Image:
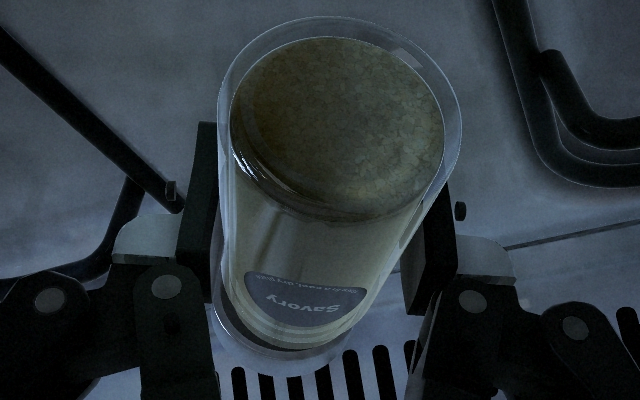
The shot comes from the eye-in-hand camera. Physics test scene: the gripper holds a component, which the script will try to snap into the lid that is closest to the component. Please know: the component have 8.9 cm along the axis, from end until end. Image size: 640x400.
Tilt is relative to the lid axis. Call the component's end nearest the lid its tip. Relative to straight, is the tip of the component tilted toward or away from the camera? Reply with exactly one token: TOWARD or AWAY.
AWAY
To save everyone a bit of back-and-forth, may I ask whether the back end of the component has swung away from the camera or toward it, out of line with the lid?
Toward
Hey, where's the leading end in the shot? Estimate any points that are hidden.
x=296, y=283
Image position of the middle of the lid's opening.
x=287, y=288
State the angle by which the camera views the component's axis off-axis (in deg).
21
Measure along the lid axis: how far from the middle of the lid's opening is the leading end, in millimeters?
3.4 mm
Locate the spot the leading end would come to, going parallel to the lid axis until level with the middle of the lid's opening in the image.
x=295, y=289
